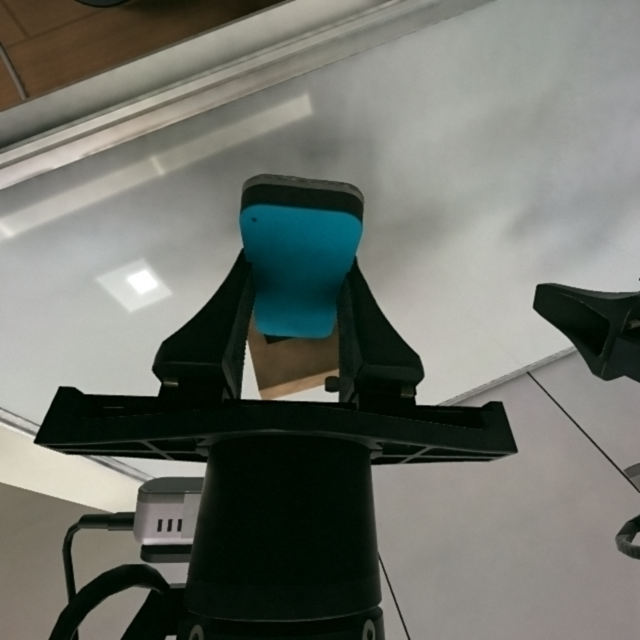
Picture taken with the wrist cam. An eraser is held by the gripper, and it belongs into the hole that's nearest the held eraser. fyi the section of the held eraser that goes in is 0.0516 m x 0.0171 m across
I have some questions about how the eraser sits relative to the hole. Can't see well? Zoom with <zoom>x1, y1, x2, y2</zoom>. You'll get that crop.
<zoom>120, 130, 440, 450</zoom>
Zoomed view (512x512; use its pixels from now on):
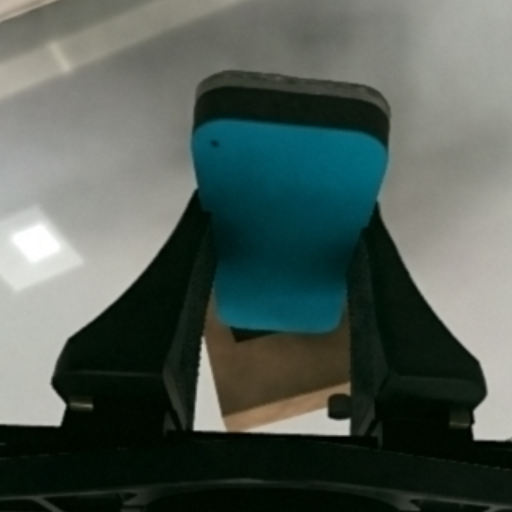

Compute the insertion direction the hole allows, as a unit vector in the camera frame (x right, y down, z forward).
[-0.08, 0.46, 0.89]

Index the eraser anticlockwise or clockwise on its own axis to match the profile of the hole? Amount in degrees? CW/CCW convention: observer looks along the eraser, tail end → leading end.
anticlockwise, 18°

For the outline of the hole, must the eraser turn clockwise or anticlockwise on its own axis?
anticlockwise

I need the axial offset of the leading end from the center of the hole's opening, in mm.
20.9 mm

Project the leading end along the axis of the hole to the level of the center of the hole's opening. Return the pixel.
[279, 333]

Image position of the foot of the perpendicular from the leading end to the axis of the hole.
[285, 288]

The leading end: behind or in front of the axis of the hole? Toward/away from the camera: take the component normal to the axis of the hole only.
in front

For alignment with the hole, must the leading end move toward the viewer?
no

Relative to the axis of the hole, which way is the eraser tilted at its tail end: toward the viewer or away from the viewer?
away

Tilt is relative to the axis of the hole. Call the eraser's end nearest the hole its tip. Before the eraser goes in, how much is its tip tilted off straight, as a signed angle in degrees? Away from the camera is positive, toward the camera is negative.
-2°

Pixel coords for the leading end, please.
[279, 313]

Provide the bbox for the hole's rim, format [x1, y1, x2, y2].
[222, 279, 342, 340]

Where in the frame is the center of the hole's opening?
[284, 310]

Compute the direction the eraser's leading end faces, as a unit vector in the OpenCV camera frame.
[-0.10, 0.48, 0.87]

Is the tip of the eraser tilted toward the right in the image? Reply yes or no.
no

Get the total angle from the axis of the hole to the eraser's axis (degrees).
2°
